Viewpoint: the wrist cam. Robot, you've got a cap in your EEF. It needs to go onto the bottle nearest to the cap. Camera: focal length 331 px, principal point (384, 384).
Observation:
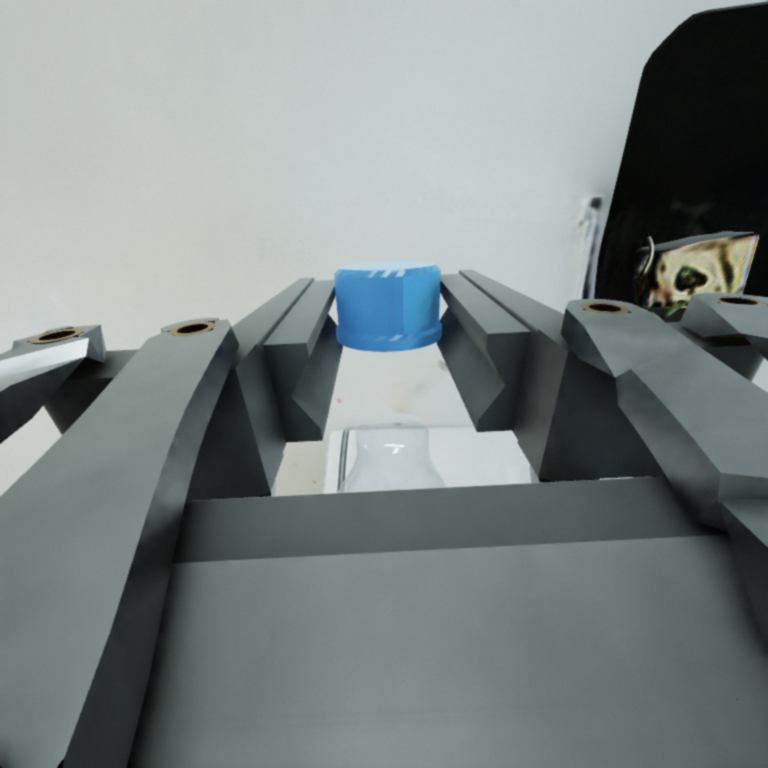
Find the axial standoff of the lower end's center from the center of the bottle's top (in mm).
33.9 mm

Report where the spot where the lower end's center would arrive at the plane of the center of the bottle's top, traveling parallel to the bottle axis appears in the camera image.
(392, 427)

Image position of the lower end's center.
(389, 335)

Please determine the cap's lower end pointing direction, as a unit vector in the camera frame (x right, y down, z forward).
[0.04, 0.91, 0.41]

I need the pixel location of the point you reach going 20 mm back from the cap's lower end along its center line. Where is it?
(386, 268)

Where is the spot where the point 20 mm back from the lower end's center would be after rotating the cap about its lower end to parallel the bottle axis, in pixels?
(386, 268)

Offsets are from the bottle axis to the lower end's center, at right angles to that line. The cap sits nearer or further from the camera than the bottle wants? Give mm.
Further, 2.4 mm.

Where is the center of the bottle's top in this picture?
(392, 430)

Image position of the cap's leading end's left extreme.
(337, 337)

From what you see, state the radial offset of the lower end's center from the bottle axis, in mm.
2.4 mm
